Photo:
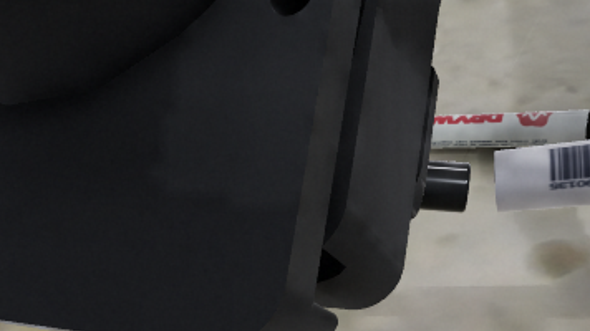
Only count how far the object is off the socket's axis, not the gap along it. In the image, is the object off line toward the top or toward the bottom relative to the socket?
Toward the bottom
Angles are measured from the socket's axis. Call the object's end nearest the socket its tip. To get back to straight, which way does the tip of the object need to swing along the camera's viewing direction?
Toward the camera
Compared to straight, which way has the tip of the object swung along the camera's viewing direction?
Away from the camera
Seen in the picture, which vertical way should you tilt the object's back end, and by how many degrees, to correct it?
Down, 10°
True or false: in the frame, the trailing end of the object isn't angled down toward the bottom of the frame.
True
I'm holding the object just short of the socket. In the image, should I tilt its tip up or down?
Up
